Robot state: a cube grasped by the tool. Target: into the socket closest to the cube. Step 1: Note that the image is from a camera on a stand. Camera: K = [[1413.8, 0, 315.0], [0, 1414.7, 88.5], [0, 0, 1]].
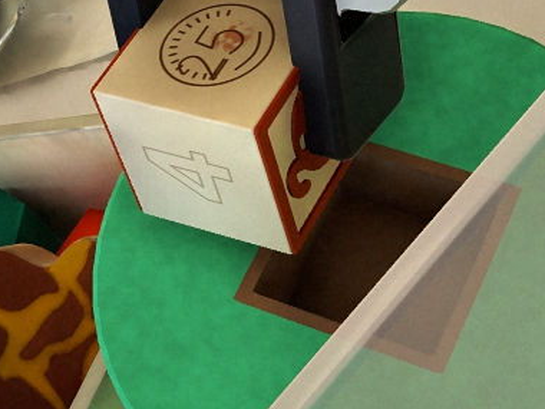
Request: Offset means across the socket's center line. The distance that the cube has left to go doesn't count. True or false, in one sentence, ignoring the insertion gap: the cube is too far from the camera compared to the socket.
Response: True, it is too far from the camera.
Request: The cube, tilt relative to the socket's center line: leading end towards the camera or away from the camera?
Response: towards
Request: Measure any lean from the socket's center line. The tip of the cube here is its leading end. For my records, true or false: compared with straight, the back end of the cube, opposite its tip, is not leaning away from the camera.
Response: False
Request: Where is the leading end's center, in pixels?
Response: (257, 169)
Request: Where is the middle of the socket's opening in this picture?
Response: (378, 243)
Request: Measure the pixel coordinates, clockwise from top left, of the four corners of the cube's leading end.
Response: (222, 91), (372, 127), (296, 257), (140, 213)
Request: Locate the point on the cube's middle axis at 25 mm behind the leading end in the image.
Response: (221, 64)
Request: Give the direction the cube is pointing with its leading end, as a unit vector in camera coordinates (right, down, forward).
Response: [0.19, 0.69, 0.70]
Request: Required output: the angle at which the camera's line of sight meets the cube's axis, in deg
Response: 43°
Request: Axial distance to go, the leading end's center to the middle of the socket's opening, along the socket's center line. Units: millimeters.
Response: 9.0 mm
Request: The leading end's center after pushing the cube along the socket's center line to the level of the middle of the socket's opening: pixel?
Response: (266, 197)
